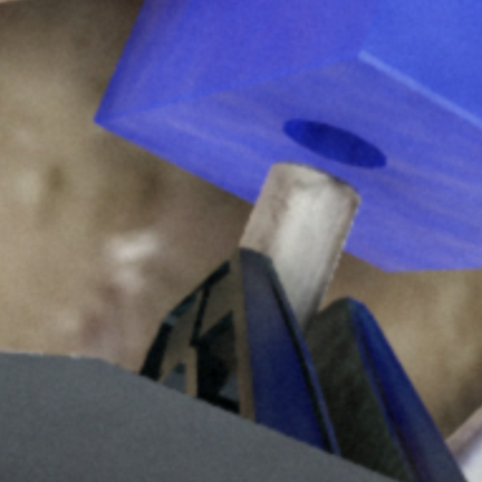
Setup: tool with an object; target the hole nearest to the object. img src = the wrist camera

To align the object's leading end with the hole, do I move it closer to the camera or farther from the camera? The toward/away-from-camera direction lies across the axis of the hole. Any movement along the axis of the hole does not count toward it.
farther
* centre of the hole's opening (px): [334, 144]
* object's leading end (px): [318, 177]
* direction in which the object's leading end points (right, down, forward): [0.34, -0.89, 0.29]
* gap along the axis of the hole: 0.53 cm
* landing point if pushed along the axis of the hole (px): [336, 130]
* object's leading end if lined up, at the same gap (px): [317, 190]
